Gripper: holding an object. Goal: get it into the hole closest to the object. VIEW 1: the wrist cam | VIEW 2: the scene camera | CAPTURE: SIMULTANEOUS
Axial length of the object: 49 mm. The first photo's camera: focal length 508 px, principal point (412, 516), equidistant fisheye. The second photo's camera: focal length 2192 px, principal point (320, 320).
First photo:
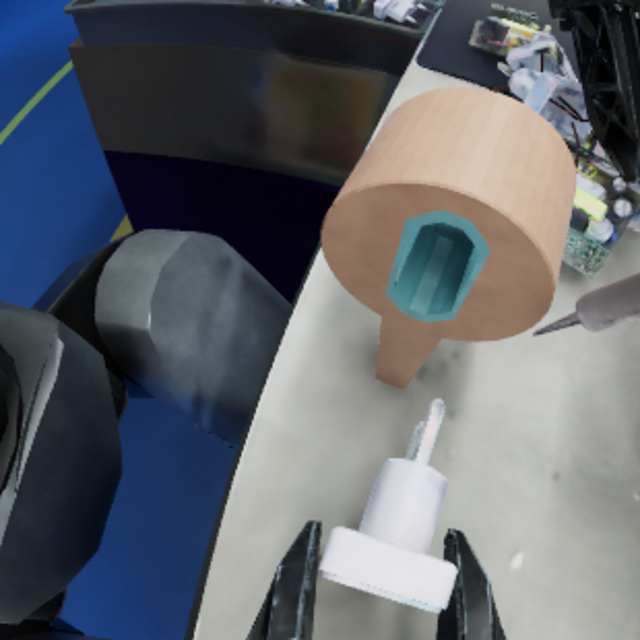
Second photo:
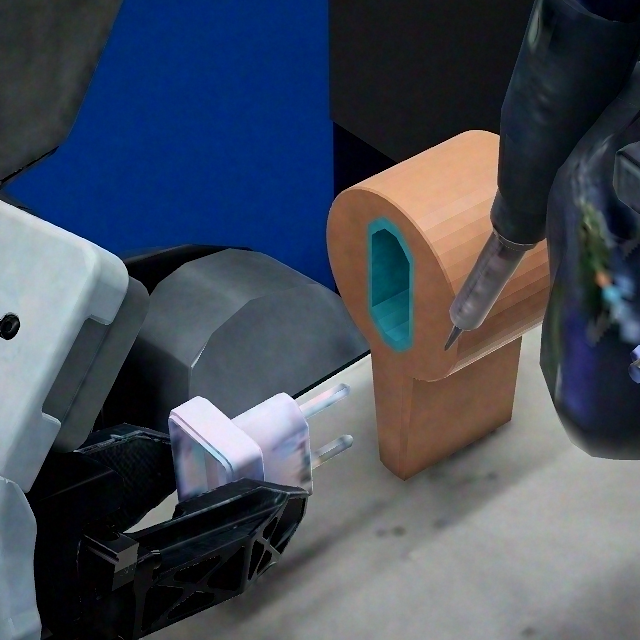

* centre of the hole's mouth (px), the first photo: (432, 273)
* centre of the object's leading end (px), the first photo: (431, 412)
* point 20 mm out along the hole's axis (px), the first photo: (407, 340)
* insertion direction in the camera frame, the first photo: [0.30, -0.93, 0.20]
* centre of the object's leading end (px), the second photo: (349, 412)
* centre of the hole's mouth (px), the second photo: (390, 285)
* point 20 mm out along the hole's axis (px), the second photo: (332, 315)
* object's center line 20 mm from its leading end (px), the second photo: (290, 447)
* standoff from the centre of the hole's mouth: 24.2 mm
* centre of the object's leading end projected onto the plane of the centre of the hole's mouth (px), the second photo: (419, 375)
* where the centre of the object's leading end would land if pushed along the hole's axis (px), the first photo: (455, 337)
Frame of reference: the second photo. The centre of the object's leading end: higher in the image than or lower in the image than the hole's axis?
lower
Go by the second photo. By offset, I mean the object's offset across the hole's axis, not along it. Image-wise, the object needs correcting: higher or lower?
Higher
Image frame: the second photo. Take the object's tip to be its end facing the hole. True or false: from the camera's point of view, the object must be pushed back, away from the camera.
False
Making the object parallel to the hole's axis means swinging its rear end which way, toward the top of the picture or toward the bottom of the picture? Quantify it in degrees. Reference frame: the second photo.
1.4° up
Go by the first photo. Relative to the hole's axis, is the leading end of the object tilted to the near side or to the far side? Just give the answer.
near side
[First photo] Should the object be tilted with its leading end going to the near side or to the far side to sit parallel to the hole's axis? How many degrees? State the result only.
1.7° to the far side
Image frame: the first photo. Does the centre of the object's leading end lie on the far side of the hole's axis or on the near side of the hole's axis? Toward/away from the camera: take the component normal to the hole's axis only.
far side
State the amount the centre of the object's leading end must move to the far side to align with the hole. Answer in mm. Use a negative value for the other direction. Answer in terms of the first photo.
-24.3
